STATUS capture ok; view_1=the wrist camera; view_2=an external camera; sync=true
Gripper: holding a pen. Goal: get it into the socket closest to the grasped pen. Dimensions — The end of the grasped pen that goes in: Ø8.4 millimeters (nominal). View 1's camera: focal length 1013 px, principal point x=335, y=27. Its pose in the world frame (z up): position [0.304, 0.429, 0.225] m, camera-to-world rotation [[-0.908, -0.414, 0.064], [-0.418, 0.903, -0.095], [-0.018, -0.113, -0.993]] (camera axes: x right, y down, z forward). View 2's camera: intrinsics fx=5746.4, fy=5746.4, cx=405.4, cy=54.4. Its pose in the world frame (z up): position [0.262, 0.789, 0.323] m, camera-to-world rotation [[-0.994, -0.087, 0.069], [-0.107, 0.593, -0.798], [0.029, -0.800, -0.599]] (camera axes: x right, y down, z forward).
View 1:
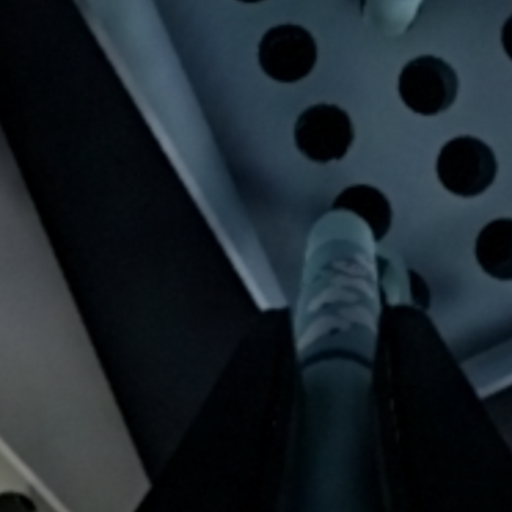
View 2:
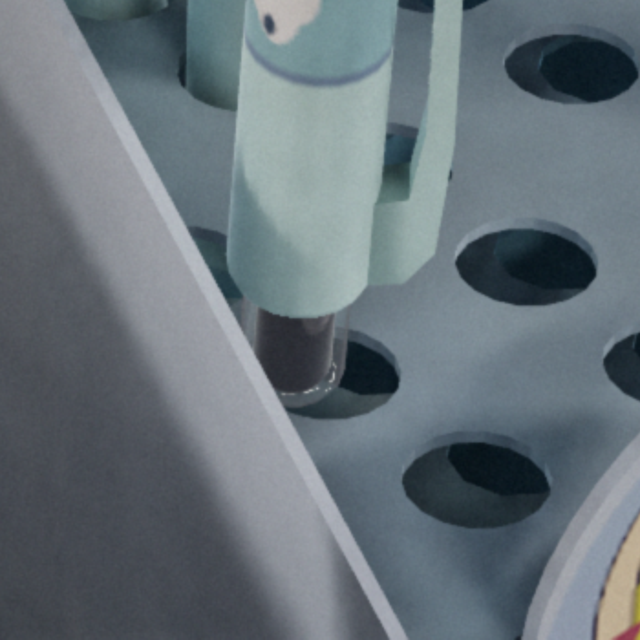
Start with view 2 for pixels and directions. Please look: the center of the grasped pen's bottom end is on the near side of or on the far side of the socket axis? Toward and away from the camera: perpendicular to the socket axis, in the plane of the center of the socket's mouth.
Near side
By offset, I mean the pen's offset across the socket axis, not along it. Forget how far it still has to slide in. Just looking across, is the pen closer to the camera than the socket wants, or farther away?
closer
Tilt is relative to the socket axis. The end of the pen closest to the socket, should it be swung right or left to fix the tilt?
It should be swung right.
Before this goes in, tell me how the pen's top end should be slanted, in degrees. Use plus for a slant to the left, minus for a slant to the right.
+2°
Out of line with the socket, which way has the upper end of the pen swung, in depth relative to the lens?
Toward the lens
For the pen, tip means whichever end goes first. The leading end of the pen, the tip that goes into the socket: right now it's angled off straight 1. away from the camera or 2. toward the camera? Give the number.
1
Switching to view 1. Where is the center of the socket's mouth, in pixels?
x=361, y=215
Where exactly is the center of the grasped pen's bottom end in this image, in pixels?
x=341, y=228
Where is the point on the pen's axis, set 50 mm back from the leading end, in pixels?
x=338, y=300
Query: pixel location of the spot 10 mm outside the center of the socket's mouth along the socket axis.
x=361, y=219
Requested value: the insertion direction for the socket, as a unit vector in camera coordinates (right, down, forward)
[0.02, 0.11, 0.99]
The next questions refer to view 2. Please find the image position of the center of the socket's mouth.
x=327, y=373
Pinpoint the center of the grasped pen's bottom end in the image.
x=290, y=378
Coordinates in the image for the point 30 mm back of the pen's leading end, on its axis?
x=312, y=101
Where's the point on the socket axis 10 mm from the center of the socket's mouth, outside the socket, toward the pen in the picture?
x=329, y=275
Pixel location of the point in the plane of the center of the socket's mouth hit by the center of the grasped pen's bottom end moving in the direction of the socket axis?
x=289, y=399
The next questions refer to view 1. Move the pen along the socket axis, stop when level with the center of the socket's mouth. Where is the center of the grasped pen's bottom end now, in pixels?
x=341, y=227
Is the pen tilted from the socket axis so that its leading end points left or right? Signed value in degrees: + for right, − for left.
0
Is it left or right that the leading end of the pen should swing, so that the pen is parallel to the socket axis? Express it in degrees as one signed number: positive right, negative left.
0
